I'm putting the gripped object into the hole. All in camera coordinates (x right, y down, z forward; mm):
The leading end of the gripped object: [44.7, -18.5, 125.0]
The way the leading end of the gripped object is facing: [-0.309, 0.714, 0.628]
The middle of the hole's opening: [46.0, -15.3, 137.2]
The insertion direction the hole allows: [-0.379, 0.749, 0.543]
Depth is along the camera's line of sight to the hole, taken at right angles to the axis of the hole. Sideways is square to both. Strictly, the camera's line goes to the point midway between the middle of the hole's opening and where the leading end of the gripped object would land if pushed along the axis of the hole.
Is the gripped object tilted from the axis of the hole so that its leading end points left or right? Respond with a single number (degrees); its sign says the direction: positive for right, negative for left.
+1
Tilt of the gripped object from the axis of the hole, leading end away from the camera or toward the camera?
away
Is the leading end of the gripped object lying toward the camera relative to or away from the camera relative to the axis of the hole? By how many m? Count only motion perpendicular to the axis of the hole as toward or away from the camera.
toward, 0.0094 m
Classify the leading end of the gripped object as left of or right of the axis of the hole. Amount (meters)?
left, 0.0003 m
